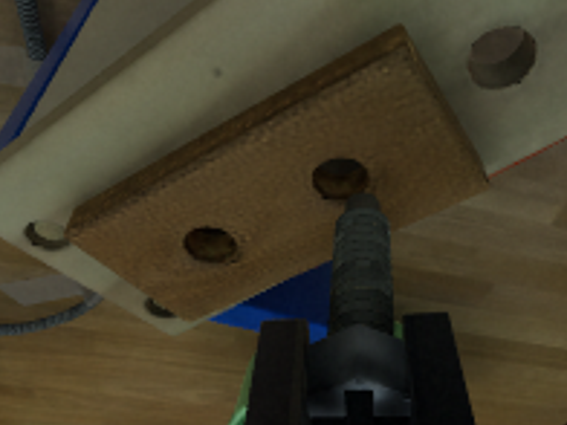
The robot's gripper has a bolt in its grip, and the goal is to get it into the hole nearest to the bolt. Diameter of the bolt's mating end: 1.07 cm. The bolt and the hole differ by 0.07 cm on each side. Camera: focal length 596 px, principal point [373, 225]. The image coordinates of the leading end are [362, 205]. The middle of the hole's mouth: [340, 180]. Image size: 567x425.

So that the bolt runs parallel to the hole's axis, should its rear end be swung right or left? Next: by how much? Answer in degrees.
3° right

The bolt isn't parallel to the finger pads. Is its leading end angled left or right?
right

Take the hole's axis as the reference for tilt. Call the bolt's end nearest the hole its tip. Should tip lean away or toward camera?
toward

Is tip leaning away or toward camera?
away
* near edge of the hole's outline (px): [339, 158]
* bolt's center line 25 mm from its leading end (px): [361, 291]
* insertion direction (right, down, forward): [-0.07, -0.71, 0.70]
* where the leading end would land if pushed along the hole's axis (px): [360, 180]
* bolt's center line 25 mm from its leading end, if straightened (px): [370, 301]
